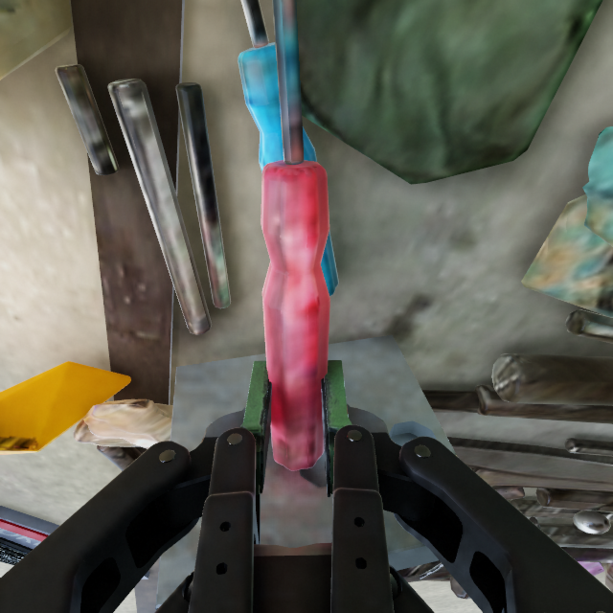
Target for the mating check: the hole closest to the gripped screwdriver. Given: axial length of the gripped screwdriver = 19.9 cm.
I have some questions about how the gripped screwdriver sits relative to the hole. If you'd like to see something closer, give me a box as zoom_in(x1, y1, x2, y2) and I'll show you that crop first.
zoom_in(220, 300, 440, 520)
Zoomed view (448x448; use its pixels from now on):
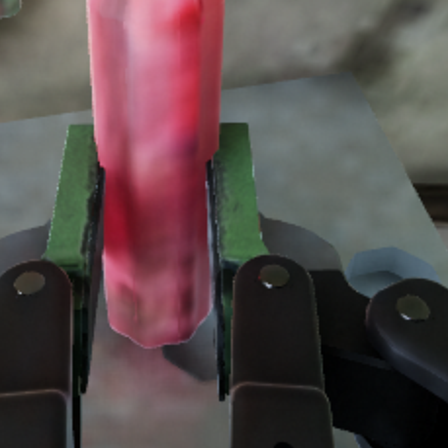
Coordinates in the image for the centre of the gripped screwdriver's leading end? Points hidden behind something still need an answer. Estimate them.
[158, 308]
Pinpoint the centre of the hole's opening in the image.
[211, 327]
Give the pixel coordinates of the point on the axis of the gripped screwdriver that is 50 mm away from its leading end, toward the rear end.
[153, 131]
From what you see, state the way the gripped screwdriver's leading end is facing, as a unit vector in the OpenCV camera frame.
[0.01, 0.86, 0.51]
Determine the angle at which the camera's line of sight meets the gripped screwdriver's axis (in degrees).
39°
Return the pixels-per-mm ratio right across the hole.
4.4
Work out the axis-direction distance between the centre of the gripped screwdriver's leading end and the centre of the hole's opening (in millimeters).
8 mm
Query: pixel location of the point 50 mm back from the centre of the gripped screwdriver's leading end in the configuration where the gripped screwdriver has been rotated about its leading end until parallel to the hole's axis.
[151, 159]
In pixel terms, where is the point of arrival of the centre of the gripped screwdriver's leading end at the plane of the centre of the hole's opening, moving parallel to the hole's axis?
[159, 326]
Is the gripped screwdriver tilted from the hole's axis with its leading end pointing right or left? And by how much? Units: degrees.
0°
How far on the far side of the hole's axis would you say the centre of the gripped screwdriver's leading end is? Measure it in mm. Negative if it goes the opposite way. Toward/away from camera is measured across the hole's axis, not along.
0
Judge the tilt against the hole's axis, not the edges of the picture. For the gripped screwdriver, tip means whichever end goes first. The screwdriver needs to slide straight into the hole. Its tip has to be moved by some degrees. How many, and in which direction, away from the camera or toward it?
8 degrees, away from the camera.
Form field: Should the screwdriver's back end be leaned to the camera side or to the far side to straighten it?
The back end should be leaned 8° to the camera side.
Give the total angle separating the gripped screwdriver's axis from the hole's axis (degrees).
8°
